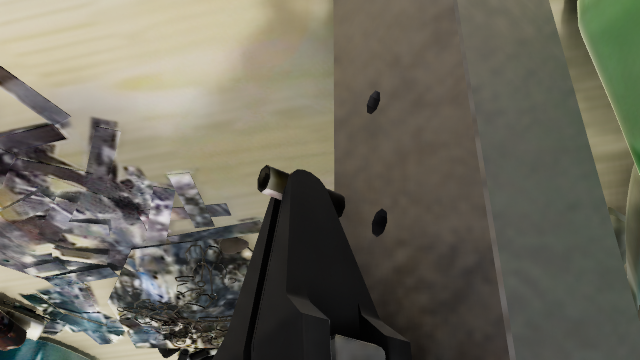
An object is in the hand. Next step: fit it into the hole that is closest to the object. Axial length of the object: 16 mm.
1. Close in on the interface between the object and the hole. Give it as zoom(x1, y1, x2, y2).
zoom(200, 100, 410, 310)
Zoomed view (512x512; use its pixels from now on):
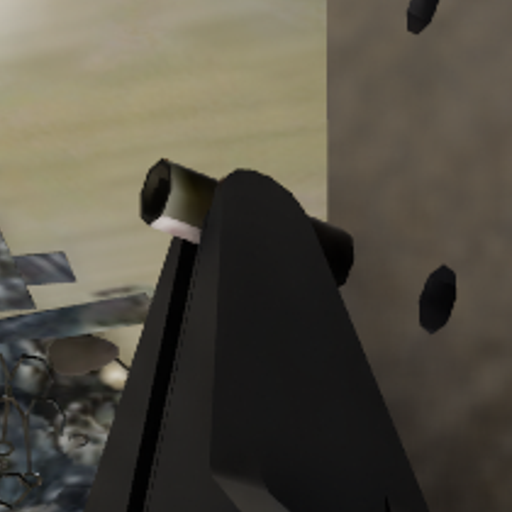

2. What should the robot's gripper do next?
Swing the object's rear end 5° to the far side, pivoting on its leading end. Shift the object 2.6 mm to the far side. Then push it straight in.
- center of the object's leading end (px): (336, 260)
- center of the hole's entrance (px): (437, 299)
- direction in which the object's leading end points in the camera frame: [0.80, 0.32, 0.51]
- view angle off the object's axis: 57°
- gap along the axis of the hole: 11.2 mm
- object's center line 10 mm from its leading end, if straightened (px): (225, 216)
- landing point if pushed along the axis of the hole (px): (453, 305)
